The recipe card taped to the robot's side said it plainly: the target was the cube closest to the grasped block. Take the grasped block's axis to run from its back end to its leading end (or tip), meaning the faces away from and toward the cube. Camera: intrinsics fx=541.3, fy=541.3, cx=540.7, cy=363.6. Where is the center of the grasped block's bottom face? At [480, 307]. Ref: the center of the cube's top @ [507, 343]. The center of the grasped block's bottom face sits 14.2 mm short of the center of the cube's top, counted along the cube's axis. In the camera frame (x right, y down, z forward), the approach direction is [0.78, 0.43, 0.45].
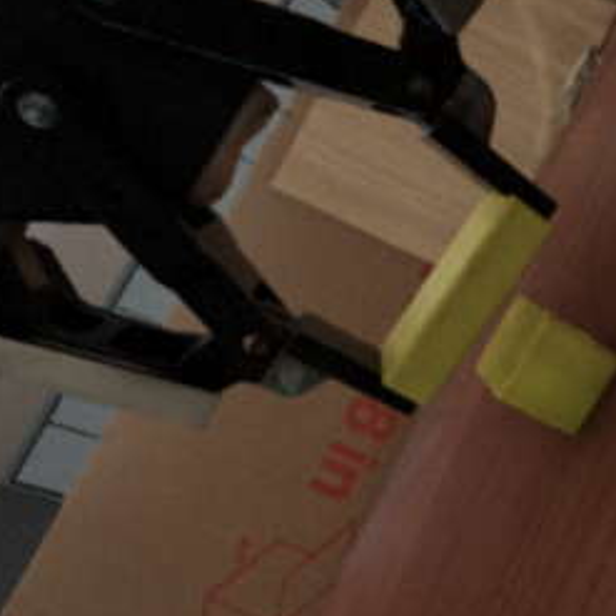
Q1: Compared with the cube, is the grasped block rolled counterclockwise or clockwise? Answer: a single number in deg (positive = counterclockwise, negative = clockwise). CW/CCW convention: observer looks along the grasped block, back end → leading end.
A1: -3.7
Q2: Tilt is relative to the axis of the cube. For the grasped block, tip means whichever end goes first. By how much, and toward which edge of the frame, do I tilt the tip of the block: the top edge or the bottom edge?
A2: 3.6° toward the top edge
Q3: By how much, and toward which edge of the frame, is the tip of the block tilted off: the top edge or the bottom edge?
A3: 3.6° toward the bottom edge
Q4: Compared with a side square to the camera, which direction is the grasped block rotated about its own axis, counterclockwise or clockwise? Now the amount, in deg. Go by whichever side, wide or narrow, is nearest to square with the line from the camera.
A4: 5.4° clockwise
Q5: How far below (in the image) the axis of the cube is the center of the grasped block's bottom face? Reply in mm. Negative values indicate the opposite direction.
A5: -5.2
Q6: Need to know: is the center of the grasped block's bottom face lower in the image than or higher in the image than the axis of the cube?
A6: higher
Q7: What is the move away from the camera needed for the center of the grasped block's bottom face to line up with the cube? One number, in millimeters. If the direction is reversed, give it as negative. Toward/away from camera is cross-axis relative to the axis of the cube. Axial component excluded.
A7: 2.8
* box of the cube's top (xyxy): [472, 293, 549, 400]
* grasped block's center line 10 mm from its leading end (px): [452, 289]
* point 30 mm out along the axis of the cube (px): [422, 295]
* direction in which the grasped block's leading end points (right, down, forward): [0.75, 0.49, 0.44]
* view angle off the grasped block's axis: 72.5°
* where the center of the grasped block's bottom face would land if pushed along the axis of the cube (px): [519, 330]
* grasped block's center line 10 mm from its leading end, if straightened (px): [451, 291]
